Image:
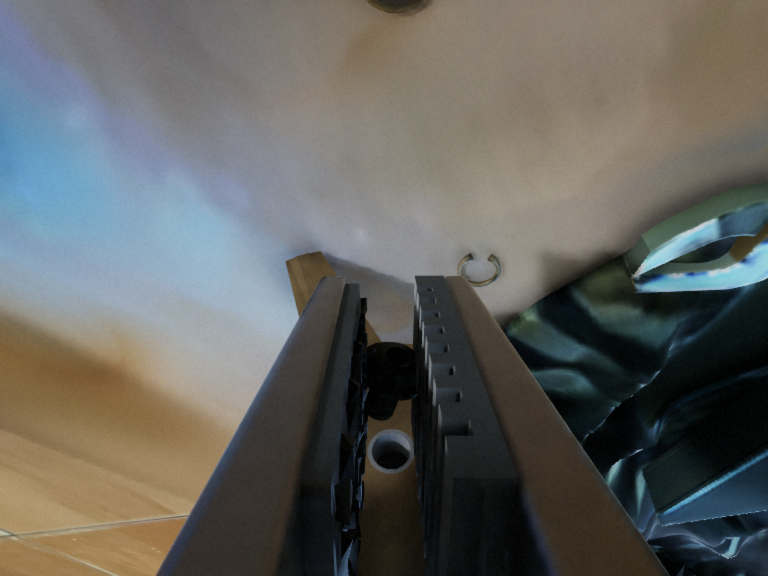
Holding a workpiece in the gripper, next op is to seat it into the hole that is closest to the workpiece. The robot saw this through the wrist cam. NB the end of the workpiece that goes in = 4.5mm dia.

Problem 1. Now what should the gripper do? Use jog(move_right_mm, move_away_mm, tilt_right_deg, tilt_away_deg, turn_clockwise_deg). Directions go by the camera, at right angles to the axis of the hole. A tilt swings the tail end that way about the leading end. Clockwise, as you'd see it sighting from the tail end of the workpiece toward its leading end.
jog(1.3, 1.6, -18, -5, 0)
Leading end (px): [378, 409]
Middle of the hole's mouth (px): [391, 450]
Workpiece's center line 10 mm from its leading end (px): [395, 363]
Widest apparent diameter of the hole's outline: 39 px
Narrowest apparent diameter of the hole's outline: 36 px
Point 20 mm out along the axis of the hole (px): [384, 383]
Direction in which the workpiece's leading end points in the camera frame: [-0.25, 0.78, 0.58]
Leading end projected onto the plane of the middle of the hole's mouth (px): [384, 460]
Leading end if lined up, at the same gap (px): [386, 399]
